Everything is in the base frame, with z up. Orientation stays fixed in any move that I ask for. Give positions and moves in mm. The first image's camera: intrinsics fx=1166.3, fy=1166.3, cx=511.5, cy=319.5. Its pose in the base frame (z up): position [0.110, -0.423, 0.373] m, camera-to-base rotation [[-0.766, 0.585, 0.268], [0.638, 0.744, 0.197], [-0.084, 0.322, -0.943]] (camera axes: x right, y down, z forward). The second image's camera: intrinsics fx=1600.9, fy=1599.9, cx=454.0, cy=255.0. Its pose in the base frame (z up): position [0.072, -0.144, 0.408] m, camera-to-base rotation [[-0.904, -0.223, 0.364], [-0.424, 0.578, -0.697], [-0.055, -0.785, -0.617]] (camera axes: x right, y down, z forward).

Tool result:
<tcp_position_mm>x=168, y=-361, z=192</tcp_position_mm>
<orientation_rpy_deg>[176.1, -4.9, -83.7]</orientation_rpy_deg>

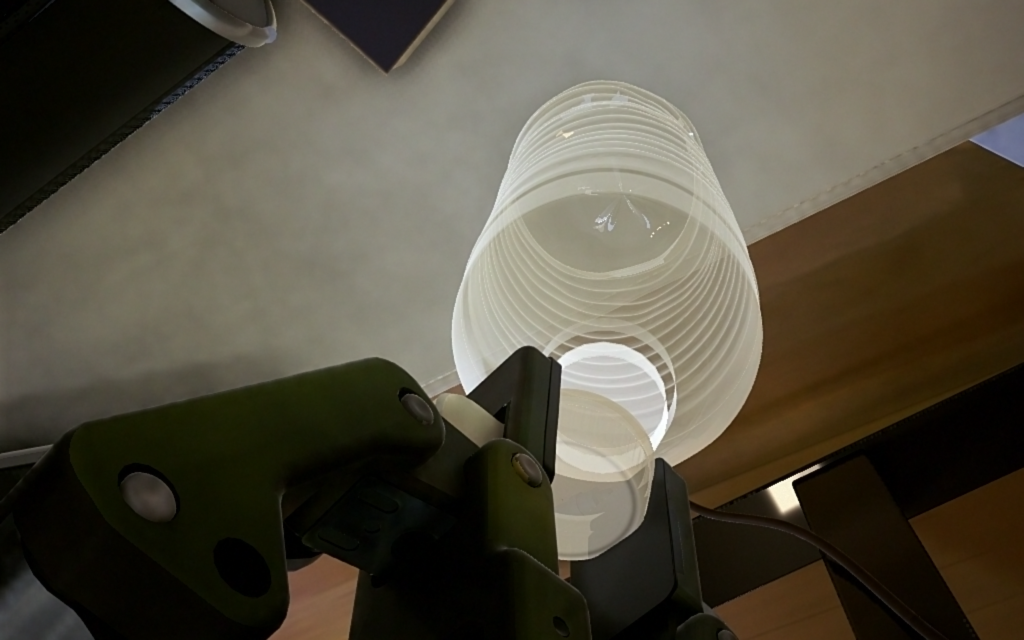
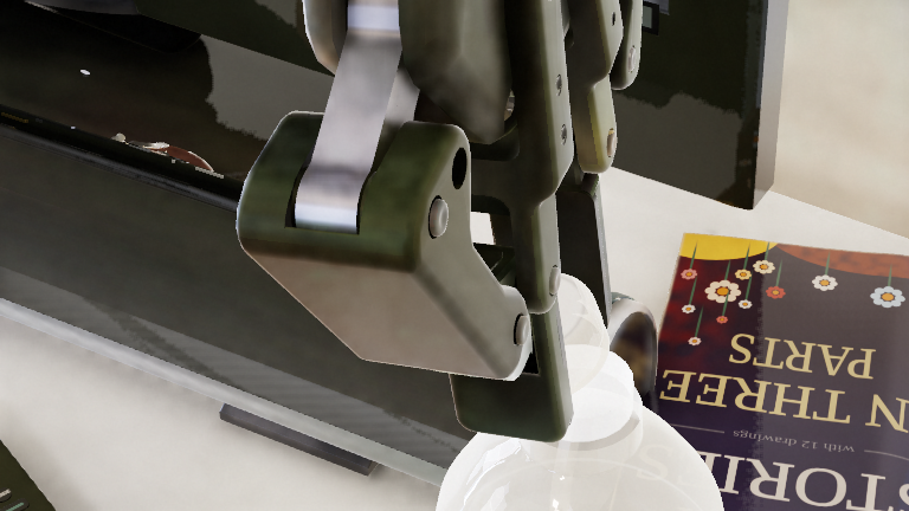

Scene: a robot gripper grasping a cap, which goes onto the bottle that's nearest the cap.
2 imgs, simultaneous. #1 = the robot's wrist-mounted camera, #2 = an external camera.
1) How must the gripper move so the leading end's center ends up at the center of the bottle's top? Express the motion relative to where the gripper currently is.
x=-8, y=-1, z=-5
